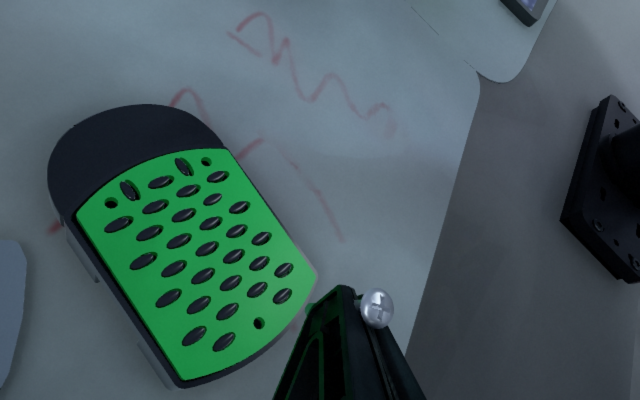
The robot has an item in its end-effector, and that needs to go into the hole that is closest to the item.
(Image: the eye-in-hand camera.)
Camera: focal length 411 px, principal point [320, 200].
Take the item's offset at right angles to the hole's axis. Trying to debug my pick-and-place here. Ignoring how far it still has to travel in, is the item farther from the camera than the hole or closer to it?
Closer
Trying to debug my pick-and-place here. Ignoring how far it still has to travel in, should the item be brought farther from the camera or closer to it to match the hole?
Farther
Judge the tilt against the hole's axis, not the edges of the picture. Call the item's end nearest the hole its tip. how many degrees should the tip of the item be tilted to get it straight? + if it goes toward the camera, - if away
+4°
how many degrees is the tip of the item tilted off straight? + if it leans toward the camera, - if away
-4°
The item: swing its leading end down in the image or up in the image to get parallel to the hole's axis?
Down
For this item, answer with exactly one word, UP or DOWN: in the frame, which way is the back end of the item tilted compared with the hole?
DOWN
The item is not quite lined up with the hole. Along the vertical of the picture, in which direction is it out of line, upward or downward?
Downward
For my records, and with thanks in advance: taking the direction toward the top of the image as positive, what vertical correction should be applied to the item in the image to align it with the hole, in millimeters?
+3 mm
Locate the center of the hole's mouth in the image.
[259, 323]
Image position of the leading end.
[311, 310]
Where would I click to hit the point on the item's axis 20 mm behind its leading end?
[351, 308]
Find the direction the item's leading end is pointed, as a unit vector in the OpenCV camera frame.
[-0.46, 0.24, 0.85]
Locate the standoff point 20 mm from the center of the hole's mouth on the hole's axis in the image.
[280, 312]
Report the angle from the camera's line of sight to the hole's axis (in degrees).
21
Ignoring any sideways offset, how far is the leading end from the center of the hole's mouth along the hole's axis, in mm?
47 mm
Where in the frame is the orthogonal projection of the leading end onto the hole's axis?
[318, 293]
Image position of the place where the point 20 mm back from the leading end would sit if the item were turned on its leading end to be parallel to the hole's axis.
[350, 292]
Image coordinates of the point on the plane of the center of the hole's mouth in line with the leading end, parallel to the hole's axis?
[252, 336]
